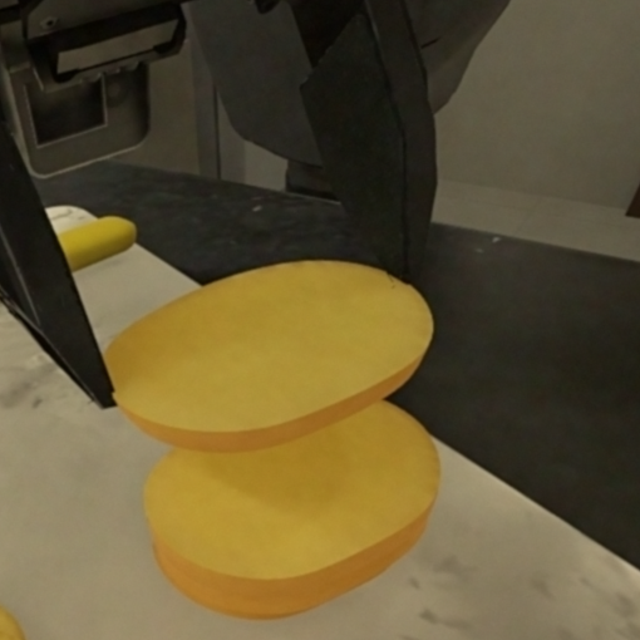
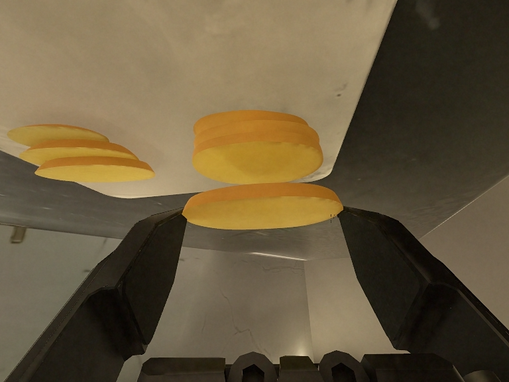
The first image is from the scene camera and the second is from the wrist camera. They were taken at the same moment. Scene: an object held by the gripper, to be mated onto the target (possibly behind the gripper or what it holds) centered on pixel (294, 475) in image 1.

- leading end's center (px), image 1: (266, 357)
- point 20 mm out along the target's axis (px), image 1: (299, 413)
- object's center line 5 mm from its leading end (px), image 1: (266, 338)
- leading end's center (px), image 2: (262, 204)
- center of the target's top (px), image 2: (258, 167)
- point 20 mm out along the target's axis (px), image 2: (260, 201)
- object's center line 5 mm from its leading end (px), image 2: (262, 215)
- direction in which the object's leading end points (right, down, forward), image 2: [-0.04, -0.93, 0.38]
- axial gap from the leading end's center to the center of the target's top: 26.2 mm
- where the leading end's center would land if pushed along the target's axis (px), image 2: (259, 155)
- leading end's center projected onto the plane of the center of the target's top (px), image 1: (265, 441)
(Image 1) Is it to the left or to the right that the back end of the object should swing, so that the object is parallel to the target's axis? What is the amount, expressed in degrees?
right, 1°
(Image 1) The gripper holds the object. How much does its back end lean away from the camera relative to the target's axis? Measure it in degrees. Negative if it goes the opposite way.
2
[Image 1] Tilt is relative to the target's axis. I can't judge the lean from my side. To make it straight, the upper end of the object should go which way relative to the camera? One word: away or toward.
toward
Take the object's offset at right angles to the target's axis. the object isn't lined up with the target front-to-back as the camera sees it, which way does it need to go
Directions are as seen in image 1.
forward, toward the camera
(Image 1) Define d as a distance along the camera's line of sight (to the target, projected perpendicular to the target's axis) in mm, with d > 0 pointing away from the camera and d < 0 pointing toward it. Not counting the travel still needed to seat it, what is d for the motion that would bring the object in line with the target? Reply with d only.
-11.1
